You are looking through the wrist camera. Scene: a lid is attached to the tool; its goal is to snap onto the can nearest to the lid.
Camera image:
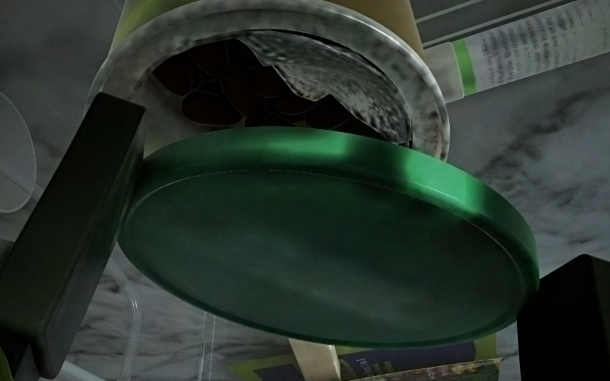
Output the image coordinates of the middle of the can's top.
(271, 167)
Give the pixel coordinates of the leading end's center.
(323, 258)
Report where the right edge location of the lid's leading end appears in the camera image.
(526, 289)
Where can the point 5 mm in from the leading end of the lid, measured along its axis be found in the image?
(319, 279)
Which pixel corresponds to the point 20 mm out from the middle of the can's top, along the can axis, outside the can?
(271, 233)
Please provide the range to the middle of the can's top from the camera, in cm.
12.9 cm
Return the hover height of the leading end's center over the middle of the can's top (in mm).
26 mm
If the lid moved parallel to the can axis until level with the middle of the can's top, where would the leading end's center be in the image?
(317, 170)
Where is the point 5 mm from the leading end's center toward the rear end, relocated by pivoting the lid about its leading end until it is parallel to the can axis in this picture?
(324, 277)
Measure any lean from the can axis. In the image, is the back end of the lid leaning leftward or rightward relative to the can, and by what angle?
Leftward, 11.7°
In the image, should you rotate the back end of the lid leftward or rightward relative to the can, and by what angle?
Rightward, 11.7°
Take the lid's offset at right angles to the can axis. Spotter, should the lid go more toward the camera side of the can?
Yes
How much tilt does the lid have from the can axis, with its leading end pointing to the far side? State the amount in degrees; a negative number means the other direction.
-8.7
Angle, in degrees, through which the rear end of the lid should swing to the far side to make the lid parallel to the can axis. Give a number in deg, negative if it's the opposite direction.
-8.7
